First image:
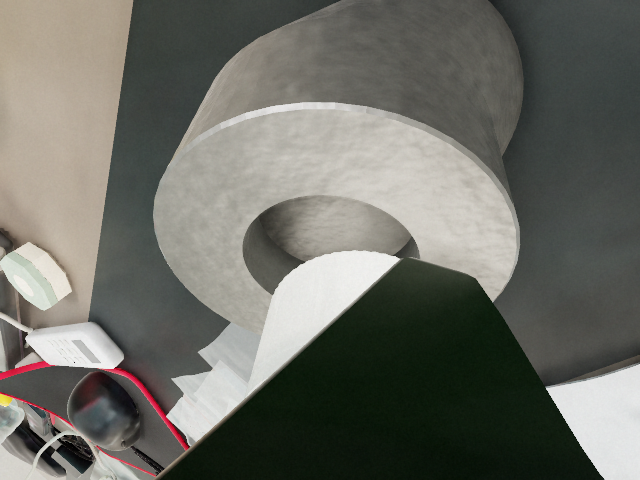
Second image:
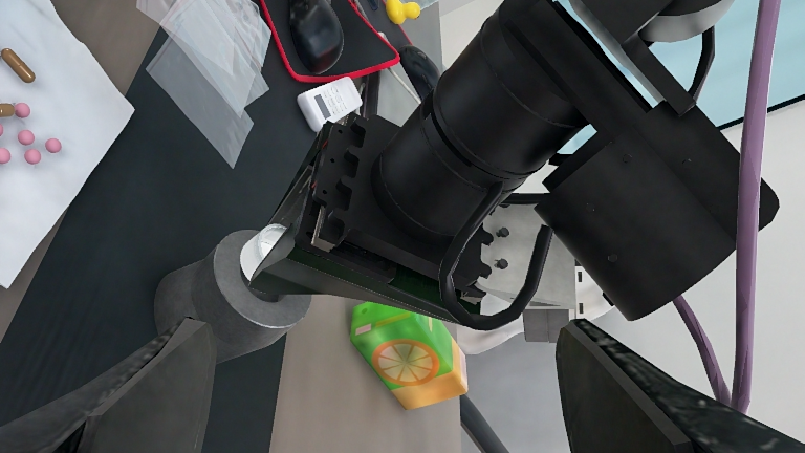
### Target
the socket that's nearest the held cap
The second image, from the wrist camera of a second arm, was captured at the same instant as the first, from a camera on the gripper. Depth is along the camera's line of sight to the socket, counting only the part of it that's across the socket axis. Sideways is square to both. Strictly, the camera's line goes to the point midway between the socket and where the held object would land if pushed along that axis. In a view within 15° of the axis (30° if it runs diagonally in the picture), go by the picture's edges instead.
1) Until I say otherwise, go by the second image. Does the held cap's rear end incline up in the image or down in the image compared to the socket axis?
Down
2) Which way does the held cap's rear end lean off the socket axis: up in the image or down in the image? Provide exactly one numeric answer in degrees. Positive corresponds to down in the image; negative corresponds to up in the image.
4.6
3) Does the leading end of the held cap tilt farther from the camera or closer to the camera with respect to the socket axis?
Farther
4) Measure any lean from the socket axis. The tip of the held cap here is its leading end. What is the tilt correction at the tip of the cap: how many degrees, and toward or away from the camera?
4.4° toward the camera
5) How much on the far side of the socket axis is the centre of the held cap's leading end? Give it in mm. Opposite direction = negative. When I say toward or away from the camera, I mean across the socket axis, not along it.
-3
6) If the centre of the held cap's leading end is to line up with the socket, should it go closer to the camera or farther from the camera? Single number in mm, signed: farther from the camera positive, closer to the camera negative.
3
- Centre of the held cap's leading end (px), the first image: (359, 314)
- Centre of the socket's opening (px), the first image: (330, 263)
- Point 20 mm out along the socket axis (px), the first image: (317, 363)
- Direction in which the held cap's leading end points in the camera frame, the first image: [0.10, -0.65, 0.75]
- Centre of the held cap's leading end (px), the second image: (263, 265)
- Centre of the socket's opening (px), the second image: (265, 276)
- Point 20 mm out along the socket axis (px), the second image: (283, 259)
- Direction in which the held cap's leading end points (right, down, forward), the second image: [-0.64, 0.43, 0.64]
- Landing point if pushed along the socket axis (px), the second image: (255, 272)
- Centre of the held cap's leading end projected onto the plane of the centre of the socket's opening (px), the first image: (362, 274)
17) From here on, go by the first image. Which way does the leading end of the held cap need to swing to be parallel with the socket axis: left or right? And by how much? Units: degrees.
Right, 0.5°
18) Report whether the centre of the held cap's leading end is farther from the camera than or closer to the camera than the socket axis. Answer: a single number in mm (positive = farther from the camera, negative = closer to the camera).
2
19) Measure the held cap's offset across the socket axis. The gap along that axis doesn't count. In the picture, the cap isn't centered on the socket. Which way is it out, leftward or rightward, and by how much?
Rightward, 6 mm
